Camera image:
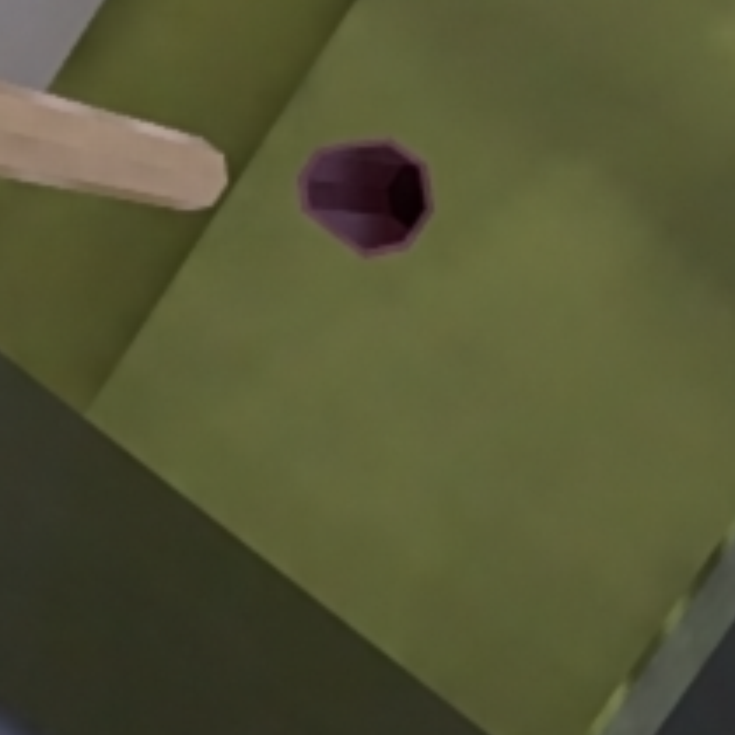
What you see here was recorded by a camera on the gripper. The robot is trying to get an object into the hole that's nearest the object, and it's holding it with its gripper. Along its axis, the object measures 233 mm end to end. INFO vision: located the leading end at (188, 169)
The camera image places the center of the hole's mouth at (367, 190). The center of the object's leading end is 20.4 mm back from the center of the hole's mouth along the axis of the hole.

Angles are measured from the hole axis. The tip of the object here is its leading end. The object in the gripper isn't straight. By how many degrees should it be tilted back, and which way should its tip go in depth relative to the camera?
3°, tip away from the camera
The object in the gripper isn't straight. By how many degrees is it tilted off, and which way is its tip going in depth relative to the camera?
3°, tip toward the camera
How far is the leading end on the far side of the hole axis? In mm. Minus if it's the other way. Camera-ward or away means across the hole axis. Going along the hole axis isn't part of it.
5.0
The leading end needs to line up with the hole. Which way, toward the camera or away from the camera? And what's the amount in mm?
5.0 mm toward
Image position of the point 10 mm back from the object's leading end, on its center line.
(120, 153)
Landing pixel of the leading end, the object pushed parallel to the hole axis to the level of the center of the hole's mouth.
(296, 181)
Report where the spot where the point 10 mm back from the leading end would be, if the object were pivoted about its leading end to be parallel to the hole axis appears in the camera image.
(127, 162)
